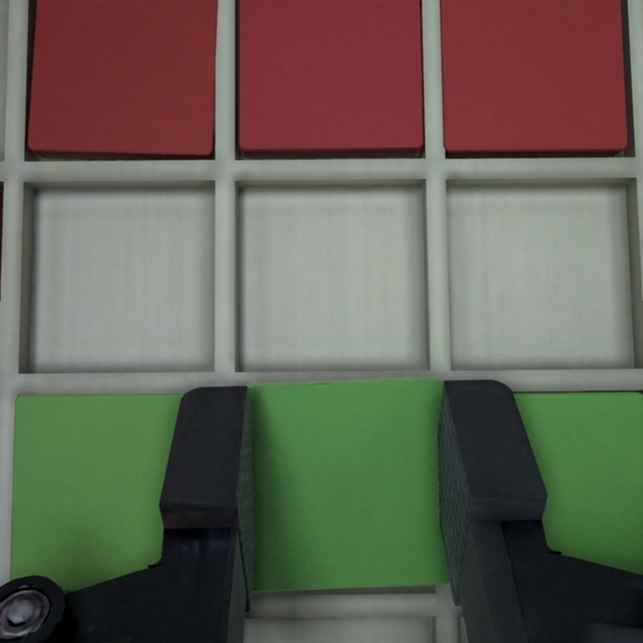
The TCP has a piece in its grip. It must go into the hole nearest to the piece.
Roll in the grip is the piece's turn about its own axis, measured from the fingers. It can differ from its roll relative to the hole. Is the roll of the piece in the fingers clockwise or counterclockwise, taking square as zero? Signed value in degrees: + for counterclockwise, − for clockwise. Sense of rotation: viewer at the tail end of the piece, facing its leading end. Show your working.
Across its leading end, its midline runs from (245, 483) to (444, 475)
Square in the fingers, that would run from (245, 481) to (444, 476)
So it's rolled about 1° counterclockwise
Final answer: 1

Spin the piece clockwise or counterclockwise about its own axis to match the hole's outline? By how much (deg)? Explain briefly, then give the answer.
Across its leading end, its midline runs from (245, 483) to (444, 475)
Matched to the hole, that would run from (245, 480) to (444, 478)
So it's rolled about 2° counterclockwise
Final answer: Clockwise, 2 deg

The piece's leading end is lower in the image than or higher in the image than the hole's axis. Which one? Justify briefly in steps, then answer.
Leading end at (345, 479), hole at (334, 492)
Gap along the axis ≈ 3.1 mm
Pushed straight in, it lands at (344, 476)
Its miss has a component of 16.4 px up in the image
Scale that way ≈ 7.61 px/mm
Offset = 16.4 / 7.61 = 2.2 mm
Final answer: Higher

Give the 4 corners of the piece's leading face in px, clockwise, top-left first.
(241, 383), (440, 376), (448, 574), (249, 582)

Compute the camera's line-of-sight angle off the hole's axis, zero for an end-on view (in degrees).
8 deg

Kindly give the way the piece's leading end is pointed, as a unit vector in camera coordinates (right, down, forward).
[-0.01, -0.01, 1.00]

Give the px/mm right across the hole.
7.5
